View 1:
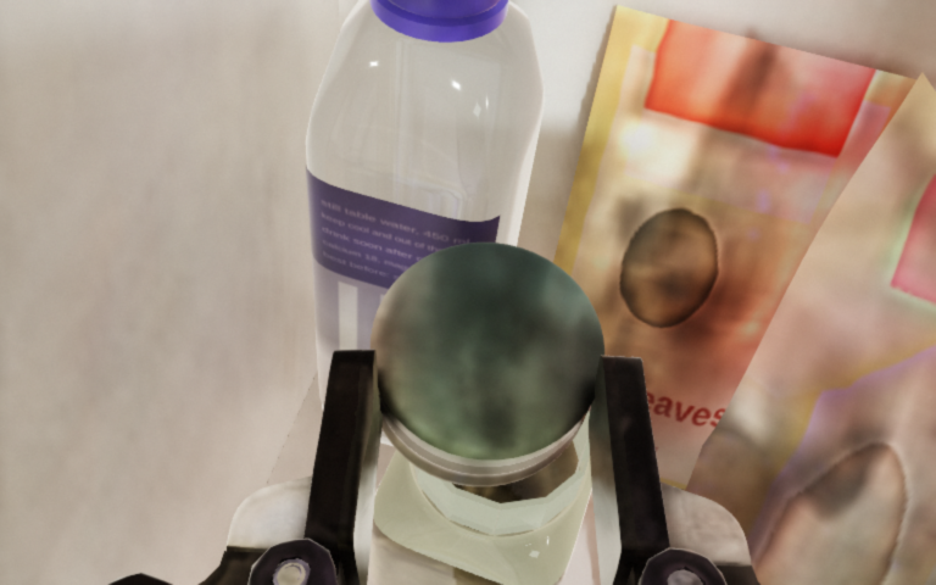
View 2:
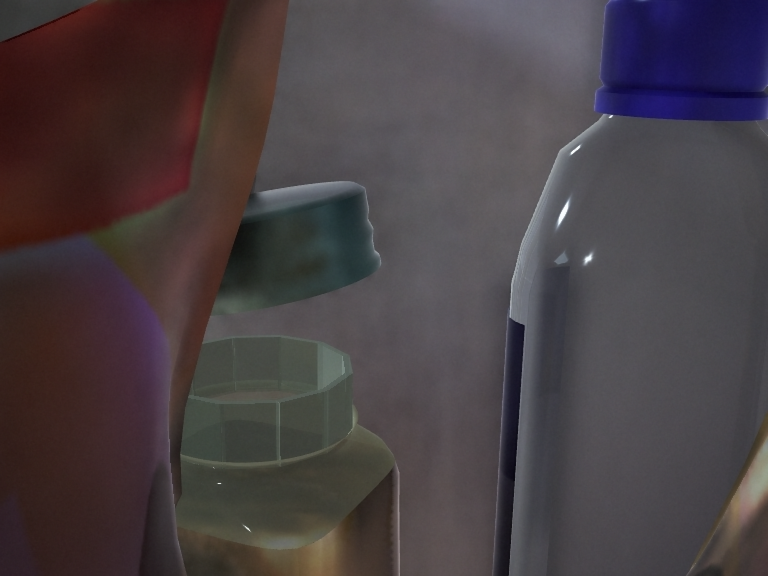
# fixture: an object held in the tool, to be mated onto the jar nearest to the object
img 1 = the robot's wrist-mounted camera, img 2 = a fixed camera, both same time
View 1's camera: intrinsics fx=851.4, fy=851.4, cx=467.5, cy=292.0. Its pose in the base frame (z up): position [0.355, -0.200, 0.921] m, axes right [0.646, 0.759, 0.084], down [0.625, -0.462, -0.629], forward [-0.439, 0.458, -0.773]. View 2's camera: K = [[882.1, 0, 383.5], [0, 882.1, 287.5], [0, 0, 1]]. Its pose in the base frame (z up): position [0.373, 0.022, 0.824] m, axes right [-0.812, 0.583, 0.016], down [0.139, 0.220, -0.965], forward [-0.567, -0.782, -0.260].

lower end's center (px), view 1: [480, 375]
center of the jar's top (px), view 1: [504, 423]
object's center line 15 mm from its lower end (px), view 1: [486, 344]
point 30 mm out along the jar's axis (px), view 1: [523, 341]
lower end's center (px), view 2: [269, 283]
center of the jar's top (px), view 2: [253, 365]
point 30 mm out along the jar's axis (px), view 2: [250, 213]
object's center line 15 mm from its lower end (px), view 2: [253, 209]
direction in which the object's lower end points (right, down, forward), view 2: [0.17, 0.96, 0.22]
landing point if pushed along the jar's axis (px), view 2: [270, 355]
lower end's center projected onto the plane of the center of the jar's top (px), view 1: [473, 414]

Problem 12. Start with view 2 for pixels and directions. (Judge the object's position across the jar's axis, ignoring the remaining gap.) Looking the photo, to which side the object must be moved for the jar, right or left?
Left

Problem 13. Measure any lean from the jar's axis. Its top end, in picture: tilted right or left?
left

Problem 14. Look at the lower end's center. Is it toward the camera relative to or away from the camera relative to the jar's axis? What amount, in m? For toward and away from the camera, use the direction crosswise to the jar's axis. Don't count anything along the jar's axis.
away, 0.0058 m

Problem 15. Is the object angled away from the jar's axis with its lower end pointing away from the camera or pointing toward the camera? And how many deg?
toward, 4°

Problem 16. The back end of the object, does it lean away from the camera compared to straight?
Yes
